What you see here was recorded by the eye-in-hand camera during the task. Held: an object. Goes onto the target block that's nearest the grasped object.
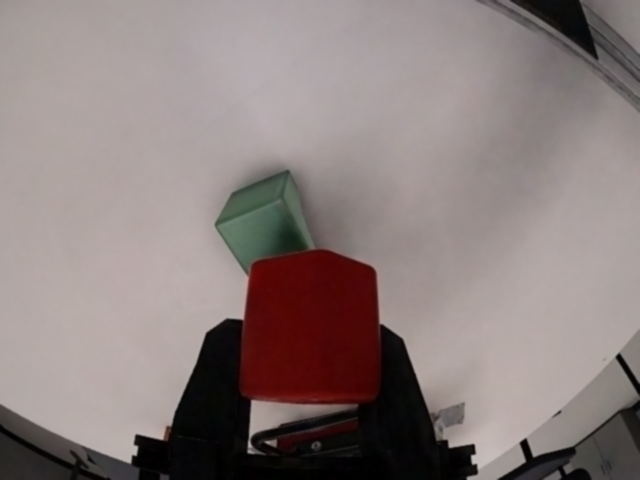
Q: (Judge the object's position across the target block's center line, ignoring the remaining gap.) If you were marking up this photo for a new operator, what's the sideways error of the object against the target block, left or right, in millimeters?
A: Right, 12 mm
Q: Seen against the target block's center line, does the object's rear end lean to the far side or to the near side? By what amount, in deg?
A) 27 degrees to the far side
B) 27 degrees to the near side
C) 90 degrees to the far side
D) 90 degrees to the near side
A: A
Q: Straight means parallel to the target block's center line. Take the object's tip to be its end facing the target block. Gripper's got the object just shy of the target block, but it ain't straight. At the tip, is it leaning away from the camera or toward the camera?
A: Toward
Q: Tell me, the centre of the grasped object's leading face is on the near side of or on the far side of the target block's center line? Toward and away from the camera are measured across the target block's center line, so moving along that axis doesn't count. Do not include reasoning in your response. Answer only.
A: near side
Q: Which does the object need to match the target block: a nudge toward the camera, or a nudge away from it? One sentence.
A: It needs a nudge away from the camera.
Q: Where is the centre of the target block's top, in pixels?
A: (280,271)
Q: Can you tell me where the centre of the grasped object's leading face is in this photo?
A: (312,277)
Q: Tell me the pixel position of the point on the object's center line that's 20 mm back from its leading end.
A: (310,335)
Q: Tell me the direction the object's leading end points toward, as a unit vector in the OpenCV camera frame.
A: [0.02, -0.86, 0.51]
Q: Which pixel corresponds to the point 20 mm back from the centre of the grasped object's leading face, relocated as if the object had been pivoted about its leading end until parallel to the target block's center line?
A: (311,320)
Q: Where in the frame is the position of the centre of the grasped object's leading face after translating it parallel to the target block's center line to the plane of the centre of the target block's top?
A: (312,243)
